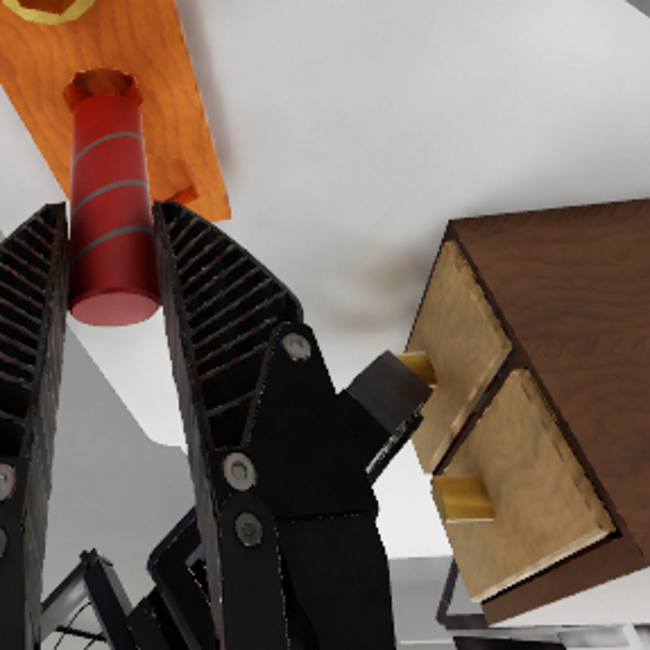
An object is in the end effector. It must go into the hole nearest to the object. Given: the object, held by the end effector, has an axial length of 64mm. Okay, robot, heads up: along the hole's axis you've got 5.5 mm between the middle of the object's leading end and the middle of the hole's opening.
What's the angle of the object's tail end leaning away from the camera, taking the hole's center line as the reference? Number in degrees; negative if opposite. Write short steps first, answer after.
If it were straight, the object would be seen about 47° from end-on
It's seen about 51° from end-on
Its tail end leans 51 - 47 = 4° farther from the camera, so its leading end points closer to the camera
Answer: +4
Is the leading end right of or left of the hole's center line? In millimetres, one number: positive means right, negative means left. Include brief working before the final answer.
Leading end at (106, 114), hole at (102, 97)
Gap along the axis ≈ 5.5 mm
Pushed straight in, it lands at (107, 103)
Its miss has a component of 4.5 px right
Scale that way ≈ 2.8 px/mm
Offset = 4.5 / 2.8 = 1.6 mm
Answer: +1.6
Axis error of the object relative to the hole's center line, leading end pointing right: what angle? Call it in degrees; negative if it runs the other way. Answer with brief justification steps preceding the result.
Leading end at (106, 114)
50 mm back along its center line: (112, 256)
If it were straight, that would be at (104, 250)
The difference has a component of 8.5 px right
At about 3.65 px/mm, that's 8.5 / 3.65 = 2.3 mm
Its tail end leans asin(2.3 / 50) = 3° that way, so its leading end points left
Answer: -3
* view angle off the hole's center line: 45°
